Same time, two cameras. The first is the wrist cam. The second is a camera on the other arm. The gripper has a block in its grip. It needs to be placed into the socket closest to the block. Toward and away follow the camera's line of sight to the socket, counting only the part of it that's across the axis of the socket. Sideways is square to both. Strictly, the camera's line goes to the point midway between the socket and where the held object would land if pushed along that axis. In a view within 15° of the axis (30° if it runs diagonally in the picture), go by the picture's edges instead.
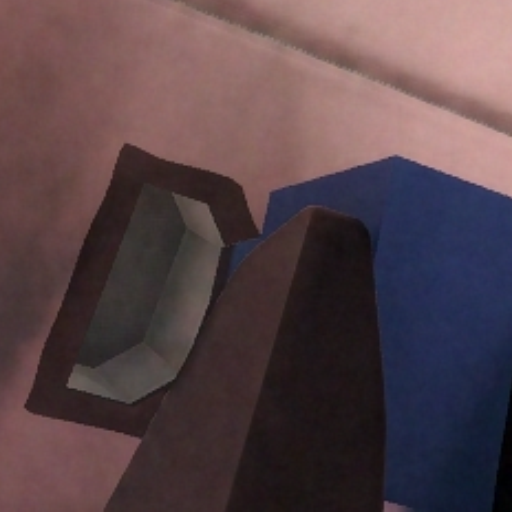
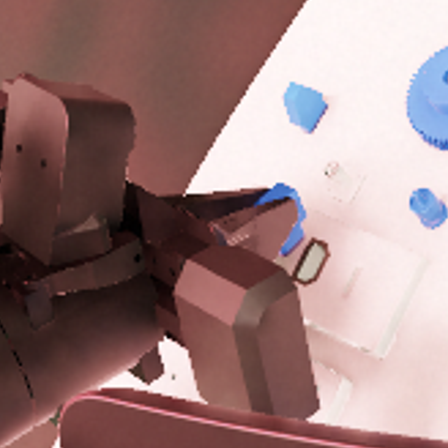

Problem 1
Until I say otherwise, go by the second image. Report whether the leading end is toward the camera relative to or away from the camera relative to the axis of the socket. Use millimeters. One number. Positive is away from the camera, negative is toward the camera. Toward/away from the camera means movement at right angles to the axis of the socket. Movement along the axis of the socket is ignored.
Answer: -0.5
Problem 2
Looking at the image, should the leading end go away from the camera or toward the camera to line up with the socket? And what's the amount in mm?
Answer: away, 0.5 mm
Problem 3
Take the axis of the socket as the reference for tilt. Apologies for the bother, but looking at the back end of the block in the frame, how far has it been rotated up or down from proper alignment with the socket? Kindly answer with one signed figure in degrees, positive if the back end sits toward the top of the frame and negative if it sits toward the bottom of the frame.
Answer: +19.8°
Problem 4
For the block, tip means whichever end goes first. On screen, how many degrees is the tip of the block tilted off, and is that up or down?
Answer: 19.8°, down
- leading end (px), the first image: (244, 366)
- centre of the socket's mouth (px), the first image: (157, 301)
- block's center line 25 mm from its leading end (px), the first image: (427, 342)
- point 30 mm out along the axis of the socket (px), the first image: (297, 411)
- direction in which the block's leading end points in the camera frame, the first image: [-0.52, 0.19, 0.83]
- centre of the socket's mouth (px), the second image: (311, 262)
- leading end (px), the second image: (291, 244)
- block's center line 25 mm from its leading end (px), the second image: (273, 202)
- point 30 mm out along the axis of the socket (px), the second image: (278, 232)
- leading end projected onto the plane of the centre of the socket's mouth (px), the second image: (312, 263)
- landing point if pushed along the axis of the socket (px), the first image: (162, 303)
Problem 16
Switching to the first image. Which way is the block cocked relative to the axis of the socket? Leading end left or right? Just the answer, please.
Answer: left
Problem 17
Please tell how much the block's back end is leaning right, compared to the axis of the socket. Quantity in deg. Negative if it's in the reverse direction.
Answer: +7.4
